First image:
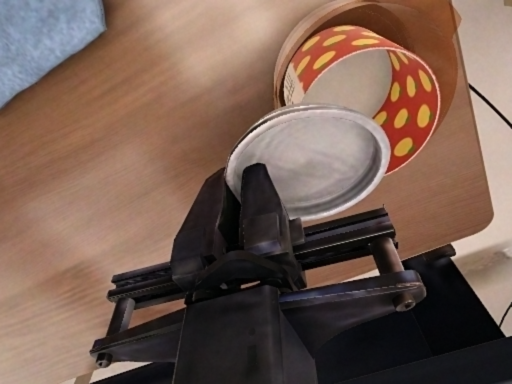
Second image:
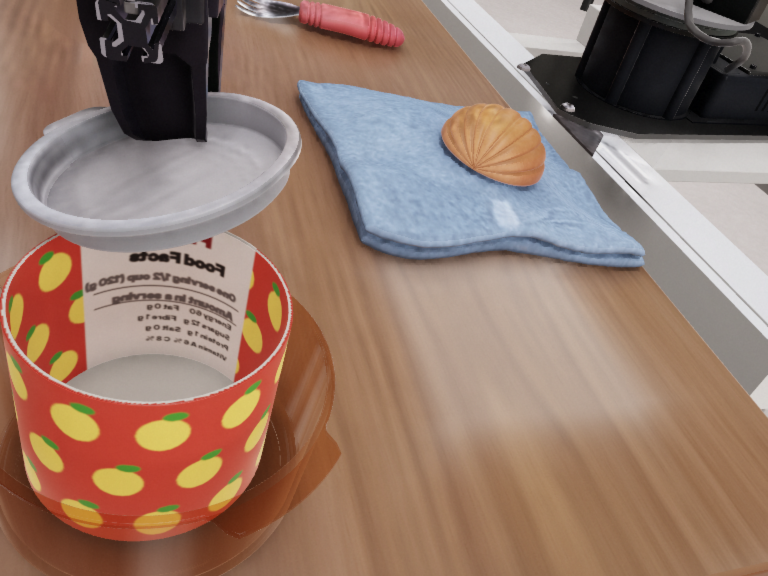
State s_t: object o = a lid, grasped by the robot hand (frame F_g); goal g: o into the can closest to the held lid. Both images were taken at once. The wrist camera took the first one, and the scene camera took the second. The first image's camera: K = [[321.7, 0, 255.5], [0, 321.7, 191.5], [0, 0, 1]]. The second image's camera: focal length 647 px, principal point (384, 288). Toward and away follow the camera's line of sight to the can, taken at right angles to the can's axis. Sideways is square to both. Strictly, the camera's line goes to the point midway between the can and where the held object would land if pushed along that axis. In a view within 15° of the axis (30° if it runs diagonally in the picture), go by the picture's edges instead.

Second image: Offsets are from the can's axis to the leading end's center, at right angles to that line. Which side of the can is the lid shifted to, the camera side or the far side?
The far side, 30.0 mm.
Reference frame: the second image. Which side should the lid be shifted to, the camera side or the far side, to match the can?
The camera side, 30.0 mm.
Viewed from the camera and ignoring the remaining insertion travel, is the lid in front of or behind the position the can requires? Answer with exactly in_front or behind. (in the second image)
behind
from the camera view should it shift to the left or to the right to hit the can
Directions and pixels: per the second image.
to the left
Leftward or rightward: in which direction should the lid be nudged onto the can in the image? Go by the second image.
Leftward
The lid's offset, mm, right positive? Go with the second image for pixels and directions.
1.9 mm
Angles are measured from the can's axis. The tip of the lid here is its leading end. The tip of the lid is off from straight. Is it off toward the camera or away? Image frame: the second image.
toward
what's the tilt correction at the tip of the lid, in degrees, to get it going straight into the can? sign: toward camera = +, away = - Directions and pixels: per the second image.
-4°
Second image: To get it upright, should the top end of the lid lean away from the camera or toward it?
toward
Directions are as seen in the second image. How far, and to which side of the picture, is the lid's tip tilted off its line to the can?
17° to the right
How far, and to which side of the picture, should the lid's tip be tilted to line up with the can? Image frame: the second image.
17° to the left
